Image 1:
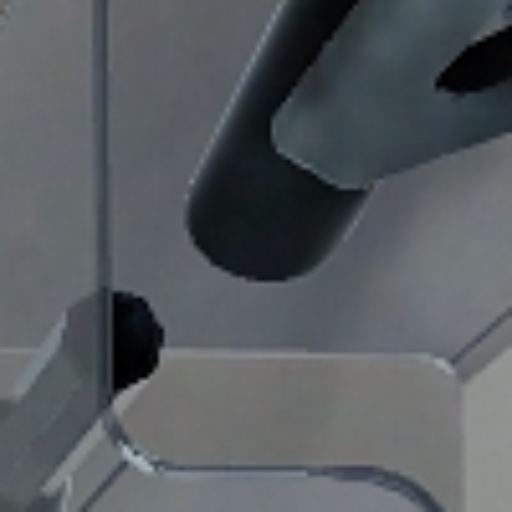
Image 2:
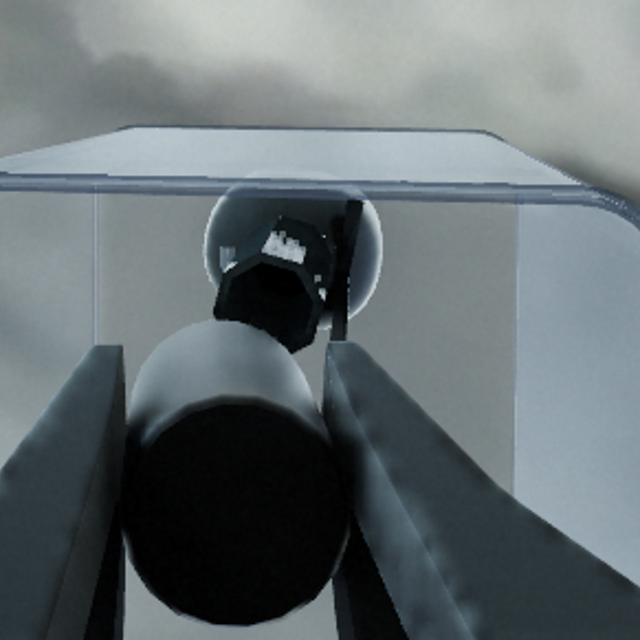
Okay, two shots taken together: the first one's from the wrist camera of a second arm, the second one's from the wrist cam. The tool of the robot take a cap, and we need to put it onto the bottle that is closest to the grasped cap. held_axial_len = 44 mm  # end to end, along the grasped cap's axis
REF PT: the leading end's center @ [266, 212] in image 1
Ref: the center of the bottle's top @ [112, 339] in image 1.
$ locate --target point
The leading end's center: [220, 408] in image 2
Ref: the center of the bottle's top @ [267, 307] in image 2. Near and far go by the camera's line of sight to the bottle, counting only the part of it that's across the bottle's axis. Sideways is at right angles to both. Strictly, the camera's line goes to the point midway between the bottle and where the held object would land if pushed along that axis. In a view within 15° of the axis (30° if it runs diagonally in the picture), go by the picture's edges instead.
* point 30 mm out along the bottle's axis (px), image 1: [215, 203]
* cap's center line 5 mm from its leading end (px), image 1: [284, 180]
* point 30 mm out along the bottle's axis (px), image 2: [245, 357]
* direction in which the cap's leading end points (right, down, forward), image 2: [0.01, 0.06, 1.00]
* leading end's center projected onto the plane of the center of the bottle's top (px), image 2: [248, 344]
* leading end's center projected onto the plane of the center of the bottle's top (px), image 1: [149, 357]
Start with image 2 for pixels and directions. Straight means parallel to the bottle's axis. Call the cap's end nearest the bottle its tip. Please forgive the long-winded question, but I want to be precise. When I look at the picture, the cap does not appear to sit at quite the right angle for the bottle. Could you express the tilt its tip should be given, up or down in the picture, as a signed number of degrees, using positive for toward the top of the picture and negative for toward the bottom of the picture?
+5°
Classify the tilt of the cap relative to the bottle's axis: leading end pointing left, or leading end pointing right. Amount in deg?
left, 9 degrees
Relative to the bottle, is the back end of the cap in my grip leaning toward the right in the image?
Yes
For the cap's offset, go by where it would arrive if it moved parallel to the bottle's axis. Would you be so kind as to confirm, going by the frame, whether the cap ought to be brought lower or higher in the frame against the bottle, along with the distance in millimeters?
Higher, 5 mm
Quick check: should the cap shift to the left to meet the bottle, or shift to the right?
It should shift to the right.
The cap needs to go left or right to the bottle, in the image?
Right
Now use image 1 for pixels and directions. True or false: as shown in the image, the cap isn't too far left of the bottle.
True
